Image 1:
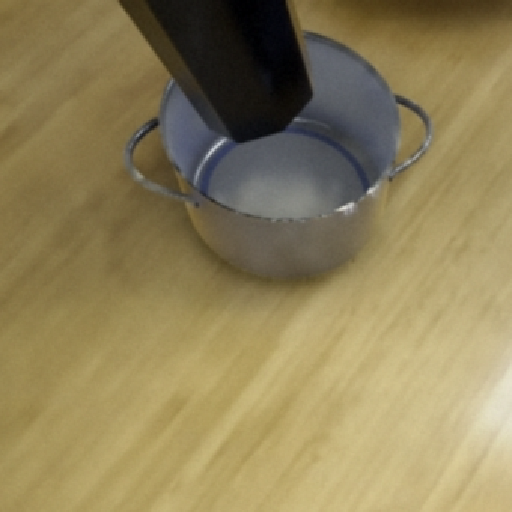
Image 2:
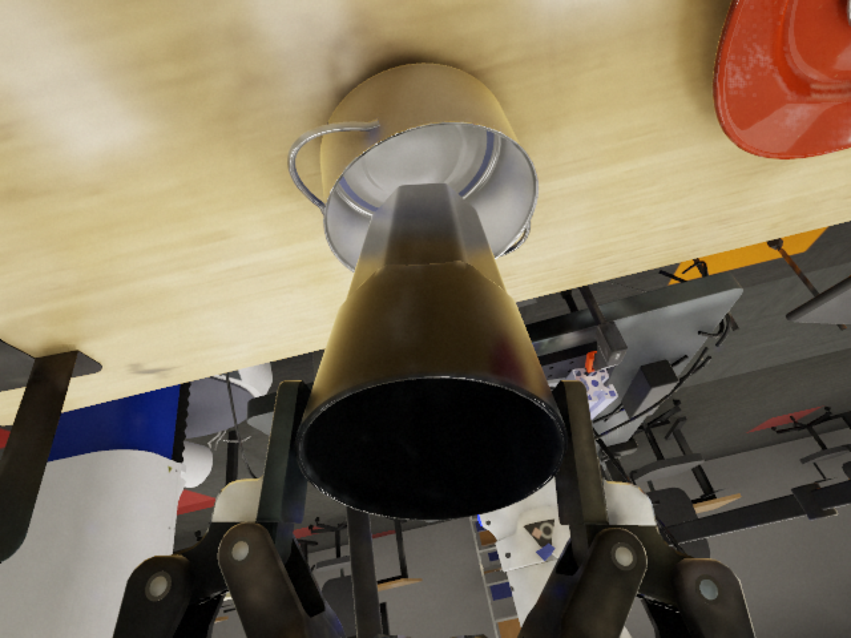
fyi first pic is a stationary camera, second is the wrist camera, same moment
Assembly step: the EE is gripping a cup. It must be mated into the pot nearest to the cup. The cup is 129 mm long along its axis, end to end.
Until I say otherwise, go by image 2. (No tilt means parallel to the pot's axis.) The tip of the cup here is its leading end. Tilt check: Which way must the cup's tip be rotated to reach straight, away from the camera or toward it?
The tip must be rotated 18.4° toward the camera.
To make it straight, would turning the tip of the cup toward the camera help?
Yes
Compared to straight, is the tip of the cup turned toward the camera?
No
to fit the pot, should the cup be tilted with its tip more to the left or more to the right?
left
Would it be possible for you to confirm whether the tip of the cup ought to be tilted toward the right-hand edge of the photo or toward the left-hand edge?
It ought to be tilted toward the left-hand edge.
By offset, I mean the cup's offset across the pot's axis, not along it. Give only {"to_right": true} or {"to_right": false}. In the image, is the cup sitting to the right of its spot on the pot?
{"to_right": false}
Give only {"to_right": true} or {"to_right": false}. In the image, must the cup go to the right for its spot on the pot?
{"to_right": true}
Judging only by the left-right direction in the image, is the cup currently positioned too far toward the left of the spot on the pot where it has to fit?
Yes
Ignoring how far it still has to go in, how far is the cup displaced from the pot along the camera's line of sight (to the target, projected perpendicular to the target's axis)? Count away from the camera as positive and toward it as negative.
-8.0 mm
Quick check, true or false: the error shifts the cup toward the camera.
True
